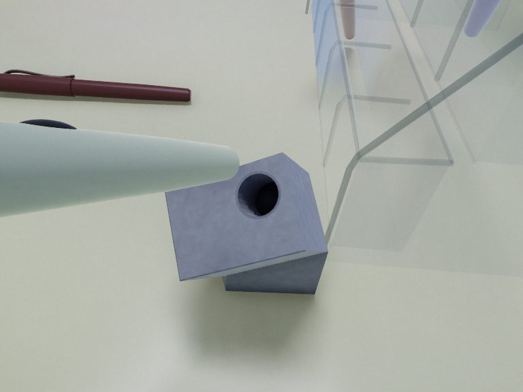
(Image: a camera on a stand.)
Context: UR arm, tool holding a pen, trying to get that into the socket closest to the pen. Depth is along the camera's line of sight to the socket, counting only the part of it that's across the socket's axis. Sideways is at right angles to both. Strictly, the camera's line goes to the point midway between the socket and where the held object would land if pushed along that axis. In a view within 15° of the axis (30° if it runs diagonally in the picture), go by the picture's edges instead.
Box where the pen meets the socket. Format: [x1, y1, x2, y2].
[130, 70, 320, 260]
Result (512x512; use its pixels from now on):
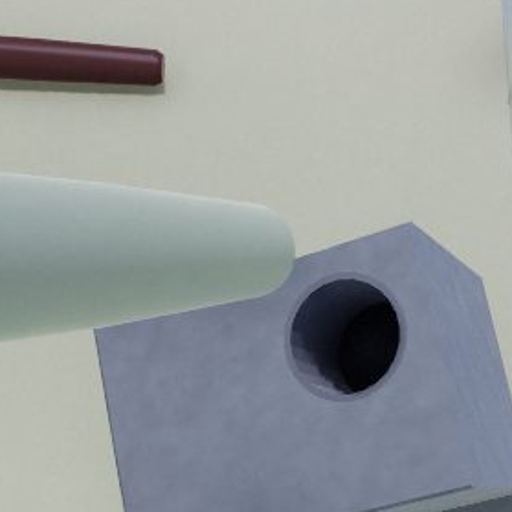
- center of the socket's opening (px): (344, 336)
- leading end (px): (259, 250)
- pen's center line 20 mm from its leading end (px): (173, 252)
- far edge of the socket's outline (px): (295, 314)
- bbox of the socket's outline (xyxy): [290, 279, 399, 394]
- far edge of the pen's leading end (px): (222, 235)
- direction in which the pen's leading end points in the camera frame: [0.31, -0.09, 0.95]
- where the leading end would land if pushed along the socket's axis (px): (346, 293)
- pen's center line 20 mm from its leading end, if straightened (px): (167, 205)

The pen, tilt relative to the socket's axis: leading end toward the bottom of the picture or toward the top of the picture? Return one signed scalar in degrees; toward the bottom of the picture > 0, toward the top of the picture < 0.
-11

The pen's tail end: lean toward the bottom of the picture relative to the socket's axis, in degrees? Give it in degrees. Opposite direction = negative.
11

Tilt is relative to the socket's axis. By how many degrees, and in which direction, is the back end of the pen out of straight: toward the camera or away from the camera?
7°, toward the camera

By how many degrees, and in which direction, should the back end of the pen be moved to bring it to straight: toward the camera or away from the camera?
7°, away from the camera
